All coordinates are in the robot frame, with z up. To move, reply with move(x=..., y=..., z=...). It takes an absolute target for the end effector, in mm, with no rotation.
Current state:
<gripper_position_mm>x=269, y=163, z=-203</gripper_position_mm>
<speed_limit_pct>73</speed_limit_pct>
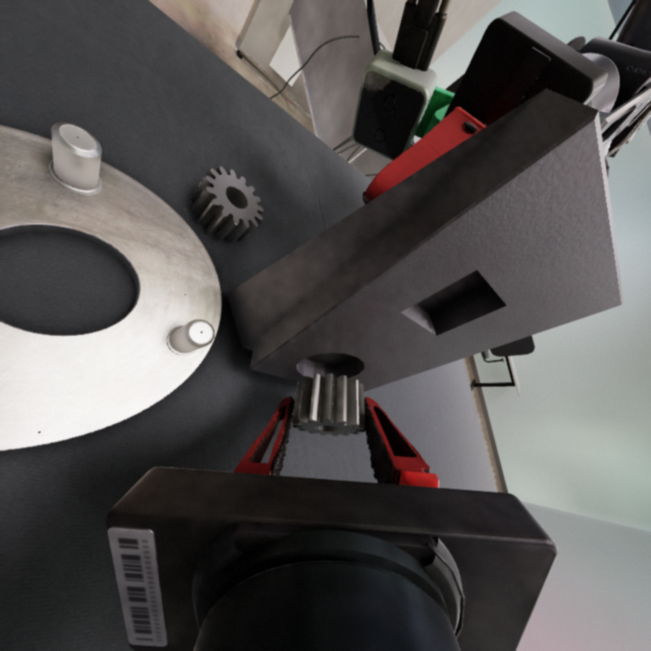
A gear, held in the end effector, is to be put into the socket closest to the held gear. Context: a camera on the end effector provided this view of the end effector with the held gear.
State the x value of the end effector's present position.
269
